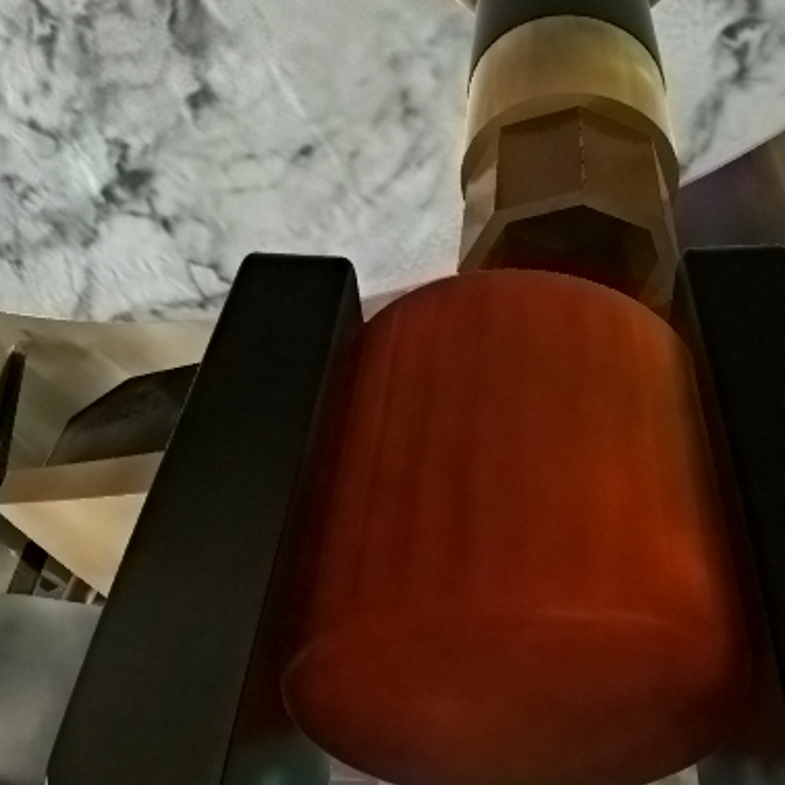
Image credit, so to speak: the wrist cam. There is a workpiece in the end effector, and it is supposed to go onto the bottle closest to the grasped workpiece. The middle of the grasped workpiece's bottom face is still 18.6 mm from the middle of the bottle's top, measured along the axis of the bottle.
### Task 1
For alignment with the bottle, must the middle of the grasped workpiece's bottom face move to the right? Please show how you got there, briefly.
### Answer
Leading end at (522, 416), bottle at (573, 278)
Gap along the axis ≈ 18.6 mm
Pushed straight on, it lands at (527, 222)
Its miss has a component of 45.3 px to the left
Scale that way ≈ 12.42 px/mm
Offset = 45.3 / 12.42 = 3.6 mm
Answer: Yes

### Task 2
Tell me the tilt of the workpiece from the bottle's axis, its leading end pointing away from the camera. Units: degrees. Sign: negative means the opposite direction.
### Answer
10

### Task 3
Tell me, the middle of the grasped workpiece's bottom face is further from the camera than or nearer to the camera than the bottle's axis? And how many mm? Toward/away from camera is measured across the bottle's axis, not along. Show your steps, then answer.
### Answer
Leading end at (522, 416), bottle at (573, 278)
Gap along the axis ≈ 18.6 mm
Pushed straight on, it lands at (527, 222)
Its miss has a component of 55.7 px nearer to the camera
Scale that way ≈ 8.99 px/mm
Offset = 55.7 / 8.99 = 6.2 mm
Answer: Nearer, 6.2 mm
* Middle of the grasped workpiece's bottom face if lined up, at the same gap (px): (578, 467)
